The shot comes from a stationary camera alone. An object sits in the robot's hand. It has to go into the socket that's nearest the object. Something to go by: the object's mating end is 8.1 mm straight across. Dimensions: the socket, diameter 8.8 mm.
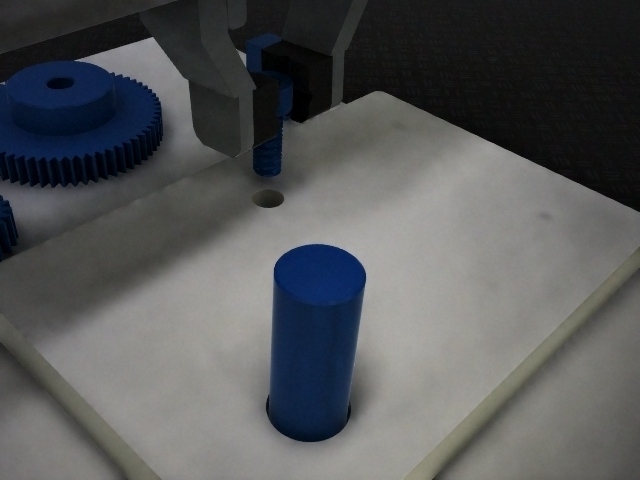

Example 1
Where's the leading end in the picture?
[267, 169]

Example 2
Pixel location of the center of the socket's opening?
[267, 198]

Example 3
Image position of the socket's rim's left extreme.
[251, 197]

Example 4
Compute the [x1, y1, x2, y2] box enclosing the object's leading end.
[252, 161, 281, 177]

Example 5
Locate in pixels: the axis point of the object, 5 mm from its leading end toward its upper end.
[267, 154]

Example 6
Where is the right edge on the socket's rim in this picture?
[283, 198]

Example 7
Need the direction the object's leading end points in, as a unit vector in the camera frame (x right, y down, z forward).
[-0.06, 0.79, 0.61]

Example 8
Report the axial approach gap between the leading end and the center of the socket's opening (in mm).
2.9 mm

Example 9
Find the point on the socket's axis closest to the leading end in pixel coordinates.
[268, 189]

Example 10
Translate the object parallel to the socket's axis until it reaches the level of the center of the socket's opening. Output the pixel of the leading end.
[266, 177]

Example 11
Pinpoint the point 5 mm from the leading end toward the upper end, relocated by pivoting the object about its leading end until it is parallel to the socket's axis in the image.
[267, 154]

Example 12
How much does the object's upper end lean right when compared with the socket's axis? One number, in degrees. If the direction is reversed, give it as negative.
0

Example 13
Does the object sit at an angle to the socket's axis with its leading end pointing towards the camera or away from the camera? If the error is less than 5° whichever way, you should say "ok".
ok

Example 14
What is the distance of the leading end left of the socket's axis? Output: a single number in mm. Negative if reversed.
+0.4

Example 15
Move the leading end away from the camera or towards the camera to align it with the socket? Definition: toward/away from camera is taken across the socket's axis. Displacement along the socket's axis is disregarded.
Towards

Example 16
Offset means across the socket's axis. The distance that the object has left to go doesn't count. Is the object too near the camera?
No

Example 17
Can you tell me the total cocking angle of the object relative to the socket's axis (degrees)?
1°
